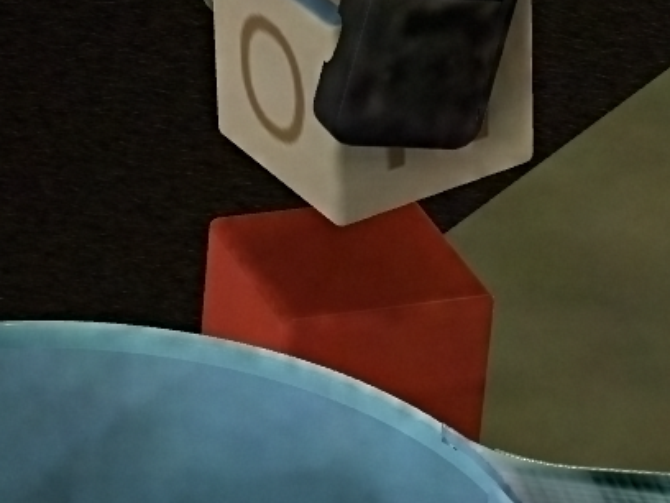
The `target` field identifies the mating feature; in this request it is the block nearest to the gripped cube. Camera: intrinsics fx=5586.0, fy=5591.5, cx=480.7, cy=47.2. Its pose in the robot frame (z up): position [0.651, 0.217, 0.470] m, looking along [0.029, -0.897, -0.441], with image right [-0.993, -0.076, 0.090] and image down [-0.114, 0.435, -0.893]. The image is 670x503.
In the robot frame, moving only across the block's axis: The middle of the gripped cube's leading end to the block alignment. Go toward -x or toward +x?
+x

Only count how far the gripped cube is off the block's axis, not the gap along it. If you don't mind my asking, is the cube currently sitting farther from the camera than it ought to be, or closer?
farther

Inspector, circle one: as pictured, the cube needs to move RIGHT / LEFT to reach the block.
Left

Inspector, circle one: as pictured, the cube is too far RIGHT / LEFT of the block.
Right

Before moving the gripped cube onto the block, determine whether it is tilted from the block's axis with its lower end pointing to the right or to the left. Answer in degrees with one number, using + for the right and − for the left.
+6

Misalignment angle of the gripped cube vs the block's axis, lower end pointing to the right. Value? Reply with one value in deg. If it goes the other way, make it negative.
+6

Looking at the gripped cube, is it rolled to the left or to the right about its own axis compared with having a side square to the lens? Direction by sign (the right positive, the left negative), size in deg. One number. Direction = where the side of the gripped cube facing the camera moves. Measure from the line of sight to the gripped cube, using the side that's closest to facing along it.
+32

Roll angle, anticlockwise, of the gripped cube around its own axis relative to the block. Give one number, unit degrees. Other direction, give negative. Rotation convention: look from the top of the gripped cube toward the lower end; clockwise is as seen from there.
+11

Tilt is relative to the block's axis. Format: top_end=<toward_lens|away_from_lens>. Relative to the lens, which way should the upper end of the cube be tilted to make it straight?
top_end=away_from_lens

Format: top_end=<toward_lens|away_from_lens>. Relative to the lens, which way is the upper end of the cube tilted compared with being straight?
top_end=toward_lens

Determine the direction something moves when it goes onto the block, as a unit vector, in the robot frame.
[0.00, 0.00, -1.00]

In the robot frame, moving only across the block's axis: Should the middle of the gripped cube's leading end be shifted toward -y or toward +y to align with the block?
+y

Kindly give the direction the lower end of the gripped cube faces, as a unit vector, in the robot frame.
[-0.10, -0.06, -0.99]
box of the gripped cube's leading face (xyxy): [215, 68, 537, 232]
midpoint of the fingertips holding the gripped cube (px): [333, 75]
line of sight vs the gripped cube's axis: 60°
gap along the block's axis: 14.9 mm
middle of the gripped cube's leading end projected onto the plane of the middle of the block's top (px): [366, 248]
